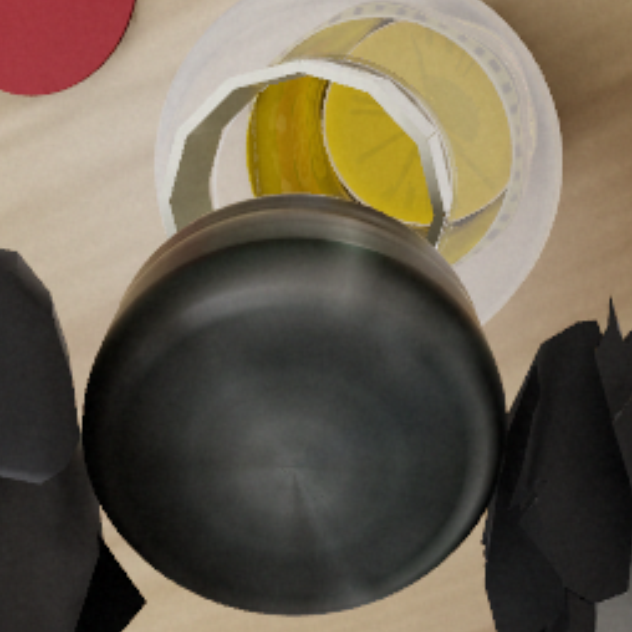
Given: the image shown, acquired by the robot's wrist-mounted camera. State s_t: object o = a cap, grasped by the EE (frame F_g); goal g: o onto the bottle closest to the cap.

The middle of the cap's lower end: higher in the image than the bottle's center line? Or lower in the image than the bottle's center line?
lower
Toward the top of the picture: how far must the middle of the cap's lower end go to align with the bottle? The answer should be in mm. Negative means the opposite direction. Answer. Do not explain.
16
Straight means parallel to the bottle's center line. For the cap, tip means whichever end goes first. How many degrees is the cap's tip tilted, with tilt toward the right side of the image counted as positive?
-12°
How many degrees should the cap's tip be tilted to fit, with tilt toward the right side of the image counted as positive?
12°
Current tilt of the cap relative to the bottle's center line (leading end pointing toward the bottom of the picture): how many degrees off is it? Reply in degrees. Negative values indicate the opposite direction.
-8
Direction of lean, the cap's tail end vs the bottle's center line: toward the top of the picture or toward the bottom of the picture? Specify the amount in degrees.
down, 8°
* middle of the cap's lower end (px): (296, 373)
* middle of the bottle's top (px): (297, 207)
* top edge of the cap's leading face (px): (298, 191)
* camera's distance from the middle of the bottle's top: 11.4 cm
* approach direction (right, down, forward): [0.28, -0.08, 0.96]
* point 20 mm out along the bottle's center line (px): (254, 236)
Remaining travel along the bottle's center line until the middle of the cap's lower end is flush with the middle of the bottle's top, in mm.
Can't tell exactly from nearly end-on: roughly 7 to 19 mm. A side view would settle it.
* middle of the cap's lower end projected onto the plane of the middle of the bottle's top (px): (319, 339)
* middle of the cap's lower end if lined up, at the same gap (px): (270, 225)
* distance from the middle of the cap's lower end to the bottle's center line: 17 mm
